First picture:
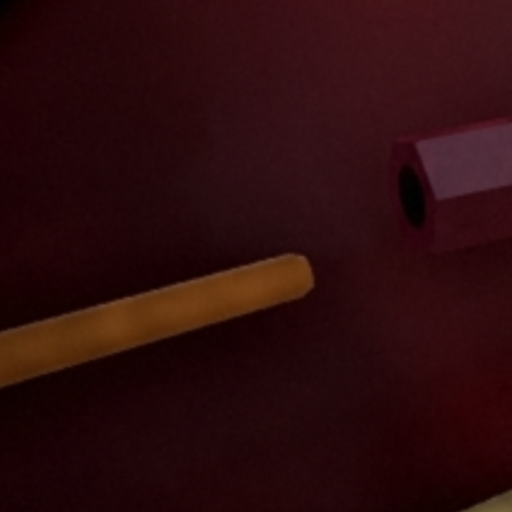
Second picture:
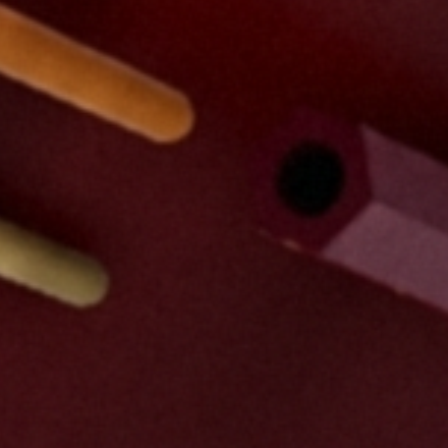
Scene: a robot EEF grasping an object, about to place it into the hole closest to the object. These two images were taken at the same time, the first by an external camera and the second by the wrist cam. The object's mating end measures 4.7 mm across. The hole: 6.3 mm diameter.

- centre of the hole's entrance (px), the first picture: (411, 196)
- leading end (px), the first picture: (307, 271)
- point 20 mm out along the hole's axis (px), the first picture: (209, 238)
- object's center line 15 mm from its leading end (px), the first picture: (153, 315)
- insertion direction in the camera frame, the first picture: [0.84, -0.19, 0.50]
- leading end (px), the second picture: (178, 120)
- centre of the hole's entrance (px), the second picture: (309, 178)
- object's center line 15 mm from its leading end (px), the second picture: (60, 66)
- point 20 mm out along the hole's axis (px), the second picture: (173, 115)
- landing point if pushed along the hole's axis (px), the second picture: (246, 151)
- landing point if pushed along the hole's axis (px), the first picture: (407, 249)

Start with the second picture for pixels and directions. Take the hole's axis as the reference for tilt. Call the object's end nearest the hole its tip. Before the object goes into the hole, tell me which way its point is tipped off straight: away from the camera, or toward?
Toward

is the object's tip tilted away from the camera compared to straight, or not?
no

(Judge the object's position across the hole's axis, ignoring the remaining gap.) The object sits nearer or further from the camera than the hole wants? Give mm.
Further, 6.6 mm.

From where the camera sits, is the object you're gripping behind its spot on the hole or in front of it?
Behind

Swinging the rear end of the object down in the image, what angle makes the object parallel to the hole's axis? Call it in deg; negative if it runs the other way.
0

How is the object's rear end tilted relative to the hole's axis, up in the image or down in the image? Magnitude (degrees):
0°

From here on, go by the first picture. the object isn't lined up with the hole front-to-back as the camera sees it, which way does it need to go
forward, toward the camera
